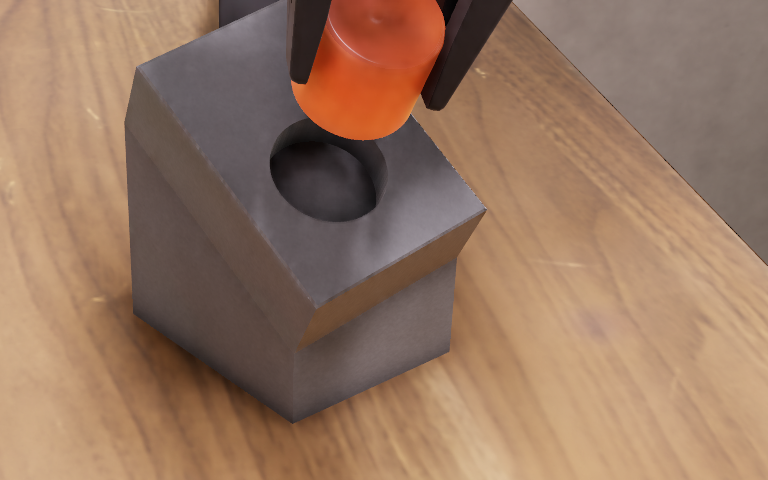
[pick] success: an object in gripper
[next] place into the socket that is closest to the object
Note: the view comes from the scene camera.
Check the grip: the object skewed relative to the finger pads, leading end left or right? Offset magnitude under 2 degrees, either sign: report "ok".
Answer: ok

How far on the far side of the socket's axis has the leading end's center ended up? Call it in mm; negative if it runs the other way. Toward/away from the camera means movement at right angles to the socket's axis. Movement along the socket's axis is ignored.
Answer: -0.9

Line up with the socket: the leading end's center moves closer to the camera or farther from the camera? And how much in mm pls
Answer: Farther, 0.9 mm

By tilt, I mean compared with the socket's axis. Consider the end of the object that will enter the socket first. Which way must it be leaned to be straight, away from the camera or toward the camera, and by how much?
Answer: Away from the camera, 2°

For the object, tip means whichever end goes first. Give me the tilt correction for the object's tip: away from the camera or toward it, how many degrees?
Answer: Away from the camera, 2°

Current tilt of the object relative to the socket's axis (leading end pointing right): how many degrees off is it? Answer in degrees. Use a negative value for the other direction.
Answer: 0
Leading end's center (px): (352, 86)
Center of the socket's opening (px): (329, 168)
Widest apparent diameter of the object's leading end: 127 px
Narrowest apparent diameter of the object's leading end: 100 px
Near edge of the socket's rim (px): (308, 216)
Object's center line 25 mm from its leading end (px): (384, 16)
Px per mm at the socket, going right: 4.3
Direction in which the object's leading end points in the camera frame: [-0.27, 0.48, 0.83]
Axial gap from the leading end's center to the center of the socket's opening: 34.2 mm
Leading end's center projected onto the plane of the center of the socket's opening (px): (318, 167)
